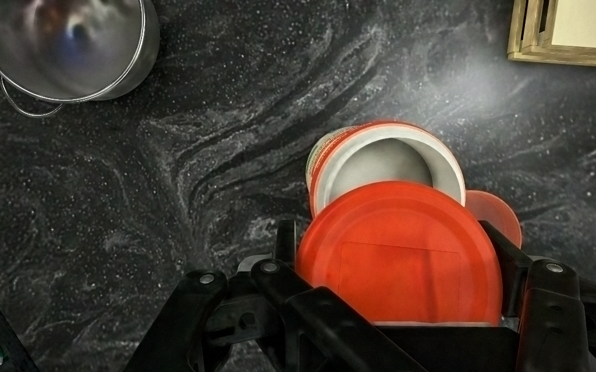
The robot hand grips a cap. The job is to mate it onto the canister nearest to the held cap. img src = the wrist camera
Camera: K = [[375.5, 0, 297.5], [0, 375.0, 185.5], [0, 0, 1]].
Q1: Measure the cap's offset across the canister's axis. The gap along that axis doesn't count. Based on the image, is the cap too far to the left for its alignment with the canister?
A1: Yes
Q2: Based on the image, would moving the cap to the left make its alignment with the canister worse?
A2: Yes
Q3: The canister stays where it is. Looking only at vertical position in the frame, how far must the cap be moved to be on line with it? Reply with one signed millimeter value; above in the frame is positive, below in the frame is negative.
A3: +23 mm
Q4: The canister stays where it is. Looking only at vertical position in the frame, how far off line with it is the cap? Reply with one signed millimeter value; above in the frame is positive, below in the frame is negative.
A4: -23 mm
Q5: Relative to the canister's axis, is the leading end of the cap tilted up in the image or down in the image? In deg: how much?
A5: 15° down
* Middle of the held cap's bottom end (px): [390, 280]
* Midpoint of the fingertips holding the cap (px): [377, 231]
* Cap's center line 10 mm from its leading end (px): [396, 283]
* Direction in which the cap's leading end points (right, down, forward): [0.02, 0.12, 0.99]
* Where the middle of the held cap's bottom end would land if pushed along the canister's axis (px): [372, 253]
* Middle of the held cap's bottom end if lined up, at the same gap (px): [417, 219]
